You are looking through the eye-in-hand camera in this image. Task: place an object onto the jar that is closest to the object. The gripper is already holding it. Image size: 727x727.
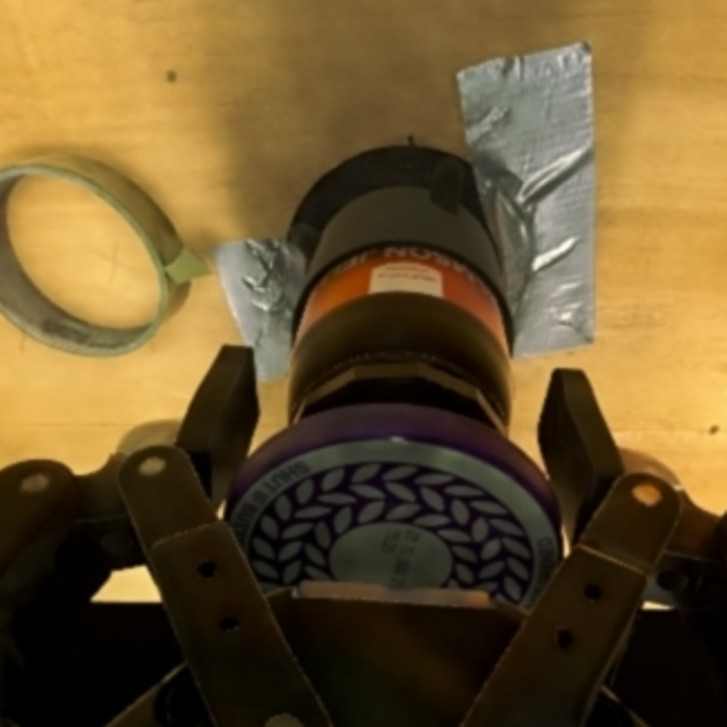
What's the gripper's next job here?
Move the object 14.1 mm farther from the camera. Then guide it straight on.
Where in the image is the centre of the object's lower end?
(391, 539)
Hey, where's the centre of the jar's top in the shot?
(396, 471)
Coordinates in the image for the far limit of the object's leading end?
(387, 640)
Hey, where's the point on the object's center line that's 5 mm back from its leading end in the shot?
(390, 559)
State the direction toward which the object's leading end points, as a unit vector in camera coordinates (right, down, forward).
[0.03, -0.58, 0.82]
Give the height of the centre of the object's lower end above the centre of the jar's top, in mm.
37.2
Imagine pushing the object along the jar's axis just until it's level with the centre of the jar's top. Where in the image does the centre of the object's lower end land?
(397, 429)
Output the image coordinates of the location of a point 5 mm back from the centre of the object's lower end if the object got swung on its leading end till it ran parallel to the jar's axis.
(390, 559)
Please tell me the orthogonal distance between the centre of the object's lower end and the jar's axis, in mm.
14.1
